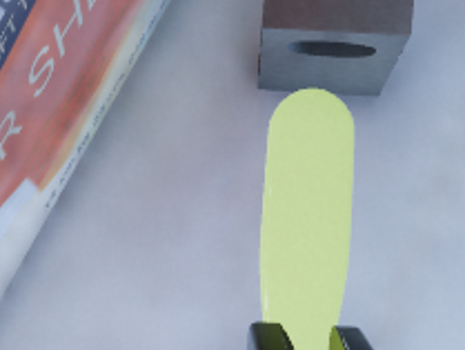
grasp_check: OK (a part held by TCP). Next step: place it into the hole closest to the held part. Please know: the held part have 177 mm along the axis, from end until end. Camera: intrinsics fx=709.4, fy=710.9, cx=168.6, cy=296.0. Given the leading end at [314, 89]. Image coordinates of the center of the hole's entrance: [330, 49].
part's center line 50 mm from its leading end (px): [299, 281]
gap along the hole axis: 11.7 mm
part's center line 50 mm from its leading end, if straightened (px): [298, 281]
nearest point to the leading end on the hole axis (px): [327, 92]
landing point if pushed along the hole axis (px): [318, 46]
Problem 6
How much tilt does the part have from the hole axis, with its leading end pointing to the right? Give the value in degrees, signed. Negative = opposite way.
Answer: 0
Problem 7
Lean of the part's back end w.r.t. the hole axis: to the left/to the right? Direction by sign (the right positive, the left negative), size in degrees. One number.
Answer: 0
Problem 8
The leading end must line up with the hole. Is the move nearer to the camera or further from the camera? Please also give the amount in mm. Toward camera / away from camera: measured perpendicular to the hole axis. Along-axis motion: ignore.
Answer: further, 1.7 mm
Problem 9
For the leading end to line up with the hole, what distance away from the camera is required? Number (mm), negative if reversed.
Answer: 1.7
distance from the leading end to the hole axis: 3.7 mm
